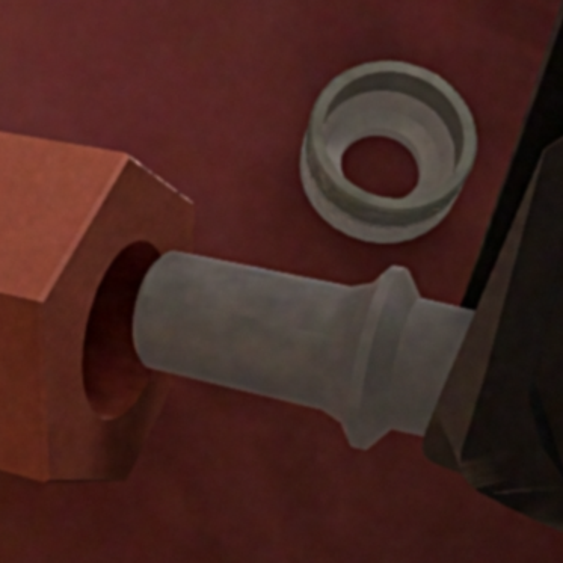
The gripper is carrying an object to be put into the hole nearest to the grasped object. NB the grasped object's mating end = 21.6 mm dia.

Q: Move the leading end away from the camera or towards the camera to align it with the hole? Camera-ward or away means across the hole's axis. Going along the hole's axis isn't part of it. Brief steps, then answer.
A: Leading end at [156, 308], hole at [128, 330]
Gap along the axis ≈ 1.9 mm
Pushed straight in, it lands at [144, 305]
Its miss has a component of 10.0 px away from the camera
Scale that way ≈ 3.06 px/mm
Offset = 10.0 / 3.06 = 3.3 mm
Final answer: Towards

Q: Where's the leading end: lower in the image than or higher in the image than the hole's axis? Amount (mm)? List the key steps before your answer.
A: Leading end at [156, 308], hole at [128, 330]
Gap along the axis ≈ 1.9 mm
Pushed straight in, it lands at [144, 305]
Its miss has a component of 27.9 px up in the image
Scale that way ≈ 7.34 px/mm
Offset = 27.9 / 7.34 = 3.8 mm
Final answer: Higher, 3.8 mm

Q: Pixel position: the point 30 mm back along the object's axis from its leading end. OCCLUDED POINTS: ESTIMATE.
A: [367, 355]

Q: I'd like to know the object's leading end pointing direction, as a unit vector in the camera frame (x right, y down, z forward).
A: [-0.93, -0.22, 0.30]

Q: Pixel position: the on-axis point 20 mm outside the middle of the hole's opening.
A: [266, 362]

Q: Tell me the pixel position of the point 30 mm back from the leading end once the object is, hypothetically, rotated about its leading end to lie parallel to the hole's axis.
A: [367, 354]
